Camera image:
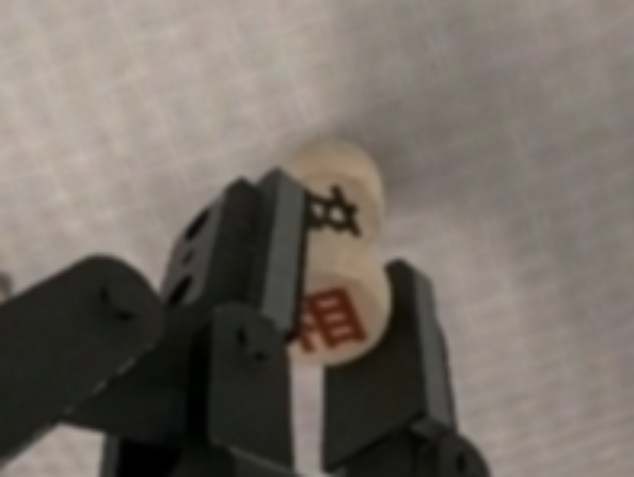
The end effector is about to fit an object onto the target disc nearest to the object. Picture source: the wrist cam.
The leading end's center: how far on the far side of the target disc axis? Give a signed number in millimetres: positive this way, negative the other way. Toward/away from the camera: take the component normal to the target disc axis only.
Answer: -4.4

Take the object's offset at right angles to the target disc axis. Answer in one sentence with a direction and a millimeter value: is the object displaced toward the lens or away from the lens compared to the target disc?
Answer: It is displaced 4.4 mm toward the lens.
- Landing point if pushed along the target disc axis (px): (326, 200)
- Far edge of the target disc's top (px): (323, 265)
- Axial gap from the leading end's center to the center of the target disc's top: 31.6 mm
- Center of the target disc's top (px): (327, 218)
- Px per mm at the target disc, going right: 4.7
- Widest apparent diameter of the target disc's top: 108 px
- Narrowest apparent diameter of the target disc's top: 95 px

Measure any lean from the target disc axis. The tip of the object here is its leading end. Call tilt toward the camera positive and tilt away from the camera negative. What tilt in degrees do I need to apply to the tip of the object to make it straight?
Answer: -9.9°
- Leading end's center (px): (318, 278)
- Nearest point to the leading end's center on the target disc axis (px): (320, 299)
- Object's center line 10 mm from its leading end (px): (316, 318)
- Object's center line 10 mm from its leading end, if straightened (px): (315, 310)
